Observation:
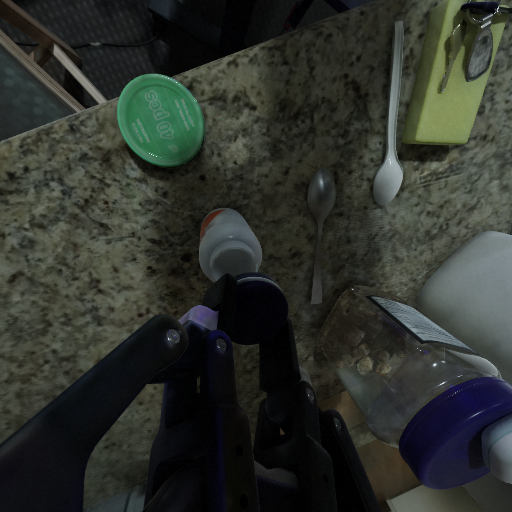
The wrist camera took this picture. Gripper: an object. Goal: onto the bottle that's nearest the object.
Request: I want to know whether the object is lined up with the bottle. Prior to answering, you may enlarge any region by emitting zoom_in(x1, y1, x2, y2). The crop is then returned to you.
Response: zoom_in(190, 230, 330, 370)
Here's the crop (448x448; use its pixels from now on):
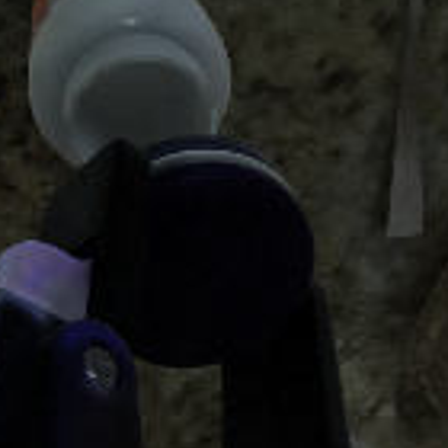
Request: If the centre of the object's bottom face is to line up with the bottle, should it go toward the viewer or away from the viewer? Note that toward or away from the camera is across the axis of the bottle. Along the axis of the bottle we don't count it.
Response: Toward
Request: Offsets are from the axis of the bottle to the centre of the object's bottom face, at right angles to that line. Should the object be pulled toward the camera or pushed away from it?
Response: pulled
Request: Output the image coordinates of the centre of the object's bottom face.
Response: (189, 231)
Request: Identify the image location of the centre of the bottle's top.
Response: (142, 126)
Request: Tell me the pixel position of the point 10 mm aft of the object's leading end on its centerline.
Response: (199, 263)
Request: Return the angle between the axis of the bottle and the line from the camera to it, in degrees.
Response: 26.2
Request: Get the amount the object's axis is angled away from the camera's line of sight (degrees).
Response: 35.0
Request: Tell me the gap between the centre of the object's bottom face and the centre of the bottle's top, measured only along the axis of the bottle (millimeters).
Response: 34
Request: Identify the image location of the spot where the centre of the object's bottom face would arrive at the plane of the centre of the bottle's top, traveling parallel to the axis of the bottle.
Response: (163, 146)
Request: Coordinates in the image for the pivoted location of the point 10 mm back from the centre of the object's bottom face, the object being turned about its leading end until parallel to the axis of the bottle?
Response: (199, 263)
